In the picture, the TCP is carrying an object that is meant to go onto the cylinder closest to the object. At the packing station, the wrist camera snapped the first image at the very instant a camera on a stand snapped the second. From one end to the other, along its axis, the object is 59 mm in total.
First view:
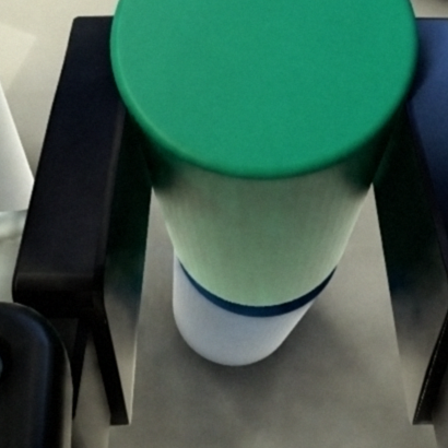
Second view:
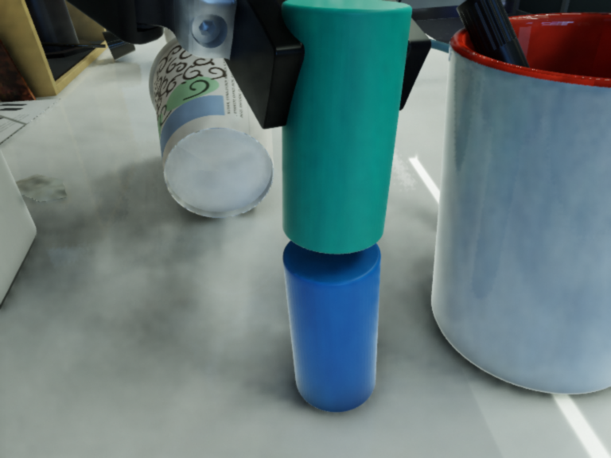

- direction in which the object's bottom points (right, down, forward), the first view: [0.03, 0.37, 0.93]
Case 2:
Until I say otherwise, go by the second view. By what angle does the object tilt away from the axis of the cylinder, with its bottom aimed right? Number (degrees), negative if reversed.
-4
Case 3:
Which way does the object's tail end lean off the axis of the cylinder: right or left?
right
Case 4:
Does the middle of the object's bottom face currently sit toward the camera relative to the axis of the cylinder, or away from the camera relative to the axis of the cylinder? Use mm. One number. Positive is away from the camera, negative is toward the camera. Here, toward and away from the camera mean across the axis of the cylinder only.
0.7
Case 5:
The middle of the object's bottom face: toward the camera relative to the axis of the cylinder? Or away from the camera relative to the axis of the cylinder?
away
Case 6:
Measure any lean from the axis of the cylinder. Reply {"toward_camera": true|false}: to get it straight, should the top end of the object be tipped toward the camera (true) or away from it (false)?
{"toward_camera": true}
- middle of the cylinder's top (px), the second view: [331, 251]
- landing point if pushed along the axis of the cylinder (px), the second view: [333, 250]
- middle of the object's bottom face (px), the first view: [259, 218]
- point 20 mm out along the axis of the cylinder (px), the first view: [271, 192]
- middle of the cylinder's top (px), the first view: [258, 231]
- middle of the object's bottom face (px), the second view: [332, 227]
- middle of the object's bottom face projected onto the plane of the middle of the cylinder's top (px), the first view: [254, 233]
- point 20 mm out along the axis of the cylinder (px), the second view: [329, 193]
